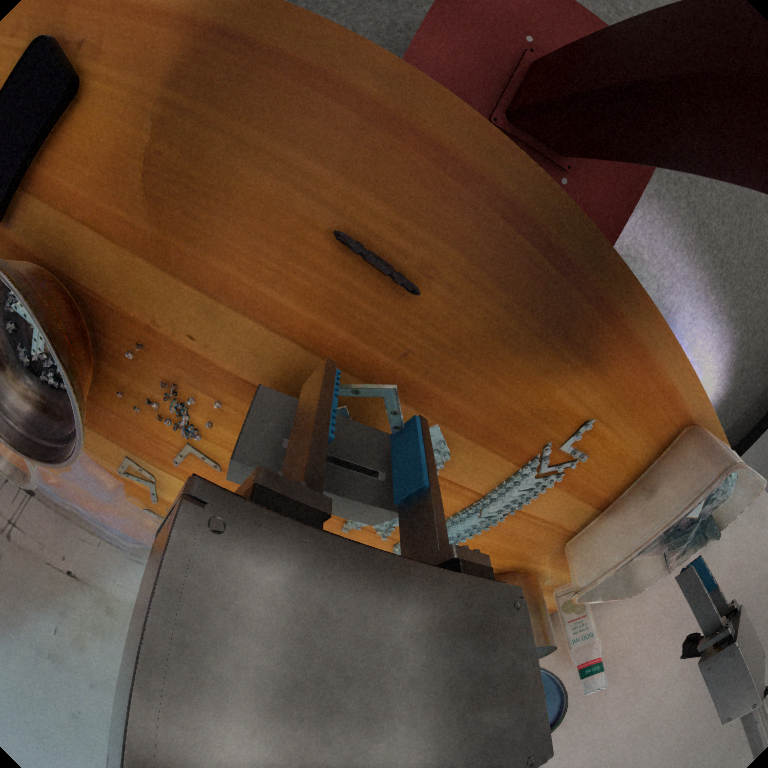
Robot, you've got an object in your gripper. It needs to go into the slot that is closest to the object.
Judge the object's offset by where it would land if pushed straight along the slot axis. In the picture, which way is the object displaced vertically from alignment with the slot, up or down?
Up

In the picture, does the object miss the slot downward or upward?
It misses upward in the picture.

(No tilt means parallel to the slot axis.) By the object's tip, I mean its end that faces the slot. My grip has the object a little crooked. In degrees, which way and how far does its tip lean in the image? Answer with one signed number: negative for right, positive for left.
10°

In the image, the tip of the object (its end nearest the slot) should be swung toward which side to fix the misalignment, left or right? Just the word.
right
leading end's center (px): [356, 414]
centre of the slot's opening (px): [335, 461]
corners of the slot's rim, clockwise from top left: [291, 441], [379, 471], [378, 478], [289, 448]
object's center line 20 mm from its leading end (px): [378, 399]
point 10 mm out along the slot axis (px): [341, 455]
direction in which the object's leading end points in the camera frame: [-0.59, 0.44, 0.68]
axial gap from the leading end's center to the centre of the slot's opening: 0.020 m
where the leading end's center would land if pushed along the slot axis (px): [343, 428]
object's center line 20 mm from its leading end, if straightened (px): [372, 398]
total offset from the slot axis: 0.021 m
